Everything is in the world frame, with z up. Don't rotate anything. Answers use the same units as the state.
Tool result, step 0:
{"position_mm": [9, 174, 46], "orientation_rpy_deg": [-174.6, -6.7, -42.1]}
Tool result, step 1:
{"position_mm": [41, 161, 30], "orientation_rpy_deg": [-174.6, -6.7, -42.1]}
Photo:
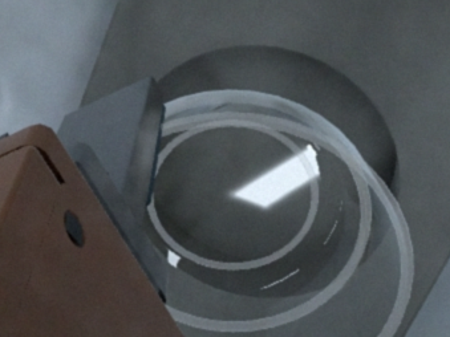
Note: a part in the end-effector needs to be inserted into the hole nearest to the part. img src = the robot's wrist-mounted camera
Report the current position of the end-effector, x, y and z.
[41, 161, 30]
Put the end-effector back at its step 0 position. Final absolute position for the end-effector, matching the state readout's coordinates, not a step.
[9, 174, 46]
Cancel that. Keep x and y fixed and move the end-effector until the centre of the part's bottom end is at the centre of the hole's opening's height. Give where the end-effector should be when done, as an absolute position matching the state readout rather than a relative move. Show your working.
Now at [41, 161, 30]
Move by [0, 0, -9]
x: 41 + 0 = 41
y: 161 + 0 = 161
z: 30 - 9 = 21
=> [41, 161, 21]
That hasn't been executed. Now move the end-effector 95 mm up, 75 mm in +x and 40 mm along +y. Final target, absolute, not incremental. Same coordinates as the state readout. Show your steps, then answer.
Now at [41, 161, 30]
Move by [75, 40, 95]
x: 41 + 75 = 116
y: 161 + 40 = 201
z: 30 + 95 = 125
=> [116, 201, 125]
